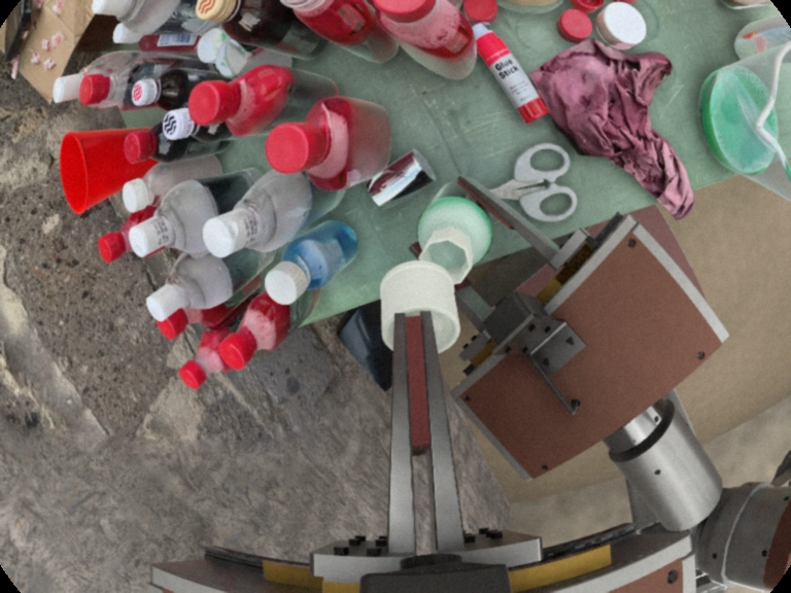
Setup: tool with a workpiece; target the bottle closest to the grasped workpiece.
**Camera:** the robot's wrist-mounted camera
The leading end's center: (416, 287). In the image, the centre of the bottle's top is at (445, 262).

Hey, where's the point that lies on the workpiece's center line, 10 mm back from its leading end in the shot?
(418, 304)
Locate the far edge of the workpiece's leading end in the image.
(405, 312)
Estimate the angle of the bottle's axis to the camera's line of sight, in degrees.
24
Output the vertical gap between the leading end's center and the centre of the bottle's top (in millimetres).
22.5
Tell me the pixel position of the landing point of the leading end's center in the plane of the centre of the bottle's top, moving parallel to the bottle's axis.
(426, 267)
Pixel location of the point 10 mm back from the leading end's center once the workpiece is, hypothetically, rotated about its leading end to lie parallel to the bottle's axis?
(411, 299)
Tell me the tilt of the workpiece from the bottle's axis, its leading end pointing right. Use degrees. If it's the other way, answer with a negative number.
-19
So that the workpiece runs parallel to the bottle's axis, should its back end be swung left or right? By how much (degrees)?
19° left
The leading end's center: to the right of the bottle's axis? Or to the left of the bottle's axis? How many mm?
7.7 mm left
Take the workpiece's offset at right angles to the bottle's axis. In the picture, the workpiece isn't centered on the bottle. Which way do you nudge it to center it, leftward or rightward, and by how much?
Rightward, 7.7 mm
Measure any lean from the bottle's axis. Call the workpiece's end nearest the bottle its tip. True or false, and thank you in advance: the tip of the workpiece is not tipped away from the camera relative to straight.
True
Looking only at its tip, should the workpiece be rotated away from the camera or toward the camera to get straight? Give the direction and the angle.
Away from the camera, 10°
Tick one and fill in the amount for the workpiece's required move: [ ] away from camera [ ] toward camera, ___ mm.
Toward camera, 5.8 mm
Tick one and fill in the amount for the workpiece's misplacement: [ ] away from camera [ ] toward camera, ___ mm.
Away from camera, 5.8 mm
